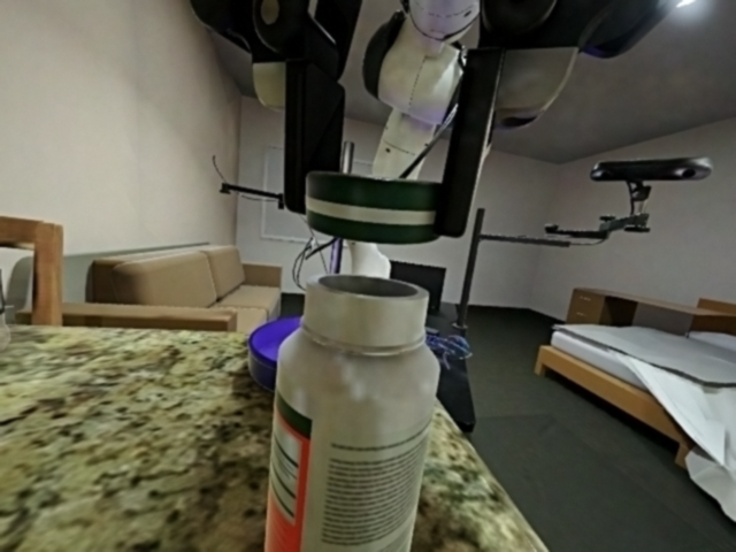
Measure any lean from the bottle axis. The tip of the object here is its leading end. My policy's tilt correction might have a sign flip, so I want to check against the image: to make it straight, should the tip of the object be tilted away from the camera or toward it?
The tip should be tilted toward the camera.

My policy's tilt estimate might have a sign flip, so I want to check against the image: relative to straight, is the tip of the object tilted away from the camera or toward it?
The tip is tilted away from the camera.

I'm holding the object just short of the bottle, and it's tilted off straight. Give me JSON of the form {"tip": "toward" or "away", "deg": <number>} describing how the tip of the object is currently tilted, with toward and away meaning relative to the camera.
{"tip": "away", "deg": 13.7}
